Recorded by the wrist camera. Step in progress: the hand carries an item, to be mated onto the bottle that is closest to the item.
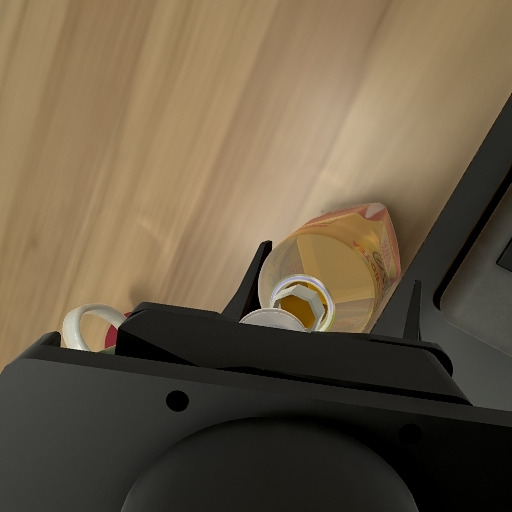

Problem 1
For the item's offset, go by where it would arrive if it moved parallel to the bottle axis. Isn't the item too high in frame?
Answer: No
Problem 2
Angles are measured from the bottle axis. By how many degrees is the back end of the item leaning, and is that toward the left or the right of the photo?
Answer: 18°, toward the right.
